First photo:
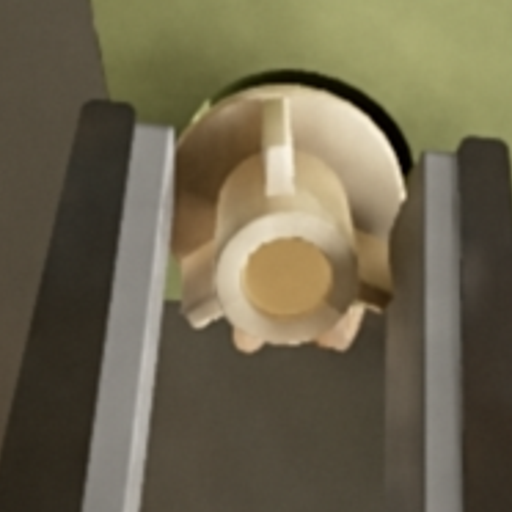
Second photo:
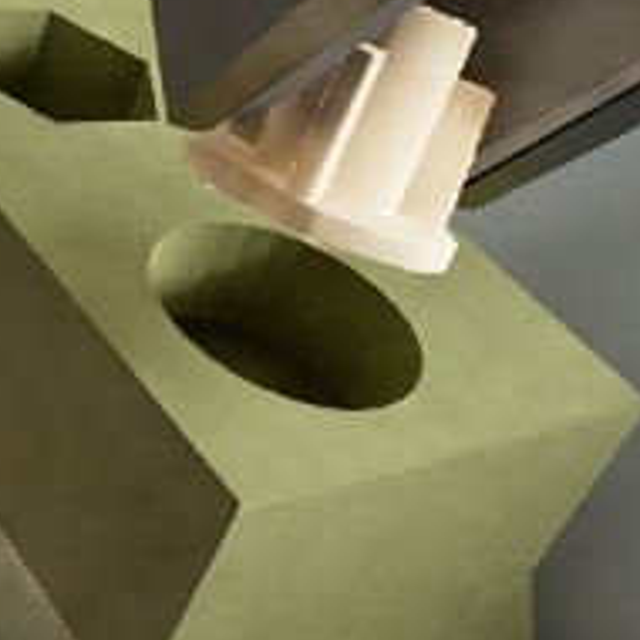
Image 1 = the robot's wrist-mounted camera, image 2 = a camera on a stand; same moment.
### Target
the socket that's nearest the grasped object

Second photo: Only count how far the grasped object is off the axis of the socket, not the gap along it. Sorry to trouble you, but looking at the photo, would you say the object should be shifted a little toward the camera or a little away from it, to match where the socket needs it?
toward
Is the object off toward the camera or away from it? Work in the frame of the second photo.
away
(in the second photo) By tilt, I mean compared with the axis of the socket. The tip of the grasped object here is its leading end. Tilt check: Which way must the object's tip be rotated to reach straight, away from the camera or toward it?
The tip must be rotated 16.9° away from the camera.
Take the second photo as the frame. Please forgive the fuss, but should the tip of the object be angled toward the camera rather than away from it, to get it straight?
No
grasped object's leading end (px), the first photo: (282, 199)
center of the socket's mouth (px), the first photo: (299, 173)
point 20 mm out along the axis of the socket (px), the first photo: (262, 289)
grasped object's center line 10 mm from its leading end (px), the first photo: (284, 239)
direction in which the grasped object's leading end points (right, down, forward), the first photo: [-0.10, -0.35, 0.93]
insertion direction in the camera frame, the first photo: [0.11, -0.54, 0.84]
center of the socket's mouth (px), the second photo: (287, 309)
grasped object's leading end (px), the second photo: (310, 210)
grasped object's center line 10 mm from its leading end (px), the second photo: (360, 98)
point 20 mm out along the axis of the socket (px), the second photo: (387, 110)
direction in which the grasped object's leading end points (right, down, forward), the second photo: [-0.37, 0.89, 0.25]
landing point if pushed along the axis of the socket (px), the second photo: (270, 292)
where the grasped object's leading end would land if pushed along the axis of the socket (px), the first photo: (297, 154)
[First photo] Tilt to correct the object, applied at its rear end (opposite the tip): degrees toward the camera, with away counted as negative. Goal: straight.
-15.3°
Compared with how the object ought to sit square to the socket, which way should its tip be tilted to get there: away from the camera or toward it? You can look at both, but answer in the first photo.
Toward it
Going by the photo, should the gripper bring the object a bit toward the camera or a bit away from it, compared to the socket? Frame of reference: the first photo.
A bit away from the camera, 2.2 mm.
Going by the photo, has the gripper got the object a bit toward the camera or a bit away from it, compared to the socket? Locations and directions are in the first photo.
A bit toward the camera, 2.2 mm.
